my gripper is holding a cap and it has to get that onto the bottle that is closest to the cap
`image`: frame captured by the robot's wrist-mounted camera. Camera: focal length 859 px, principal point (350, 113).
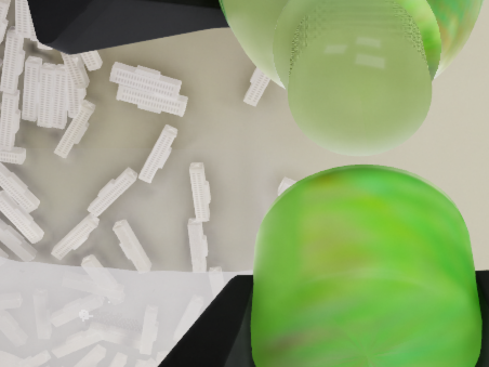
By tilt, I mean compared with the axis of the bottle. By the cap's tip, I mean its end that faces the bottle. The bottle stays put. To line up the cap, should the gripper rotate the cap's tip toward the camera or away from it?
Rotate the tip 7° away from the camera.
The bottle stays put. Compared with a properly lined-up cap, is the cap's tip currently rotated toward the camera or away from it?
The tip is rotated 7° toward the camera.
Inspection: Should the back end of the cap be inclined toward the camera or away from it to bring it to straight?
The back end should be inclined 7° toward the camera.
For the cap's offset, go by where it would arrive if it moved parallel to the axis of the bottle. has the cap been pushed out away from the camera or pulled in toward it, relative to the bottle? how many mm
pushed out away from the camera, 8 mm
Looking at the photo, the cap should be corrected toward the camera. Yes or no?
Yes
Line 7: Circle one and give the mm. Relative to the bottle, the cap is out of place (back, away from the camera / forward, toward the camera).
Back, away from the camera, 8 mm
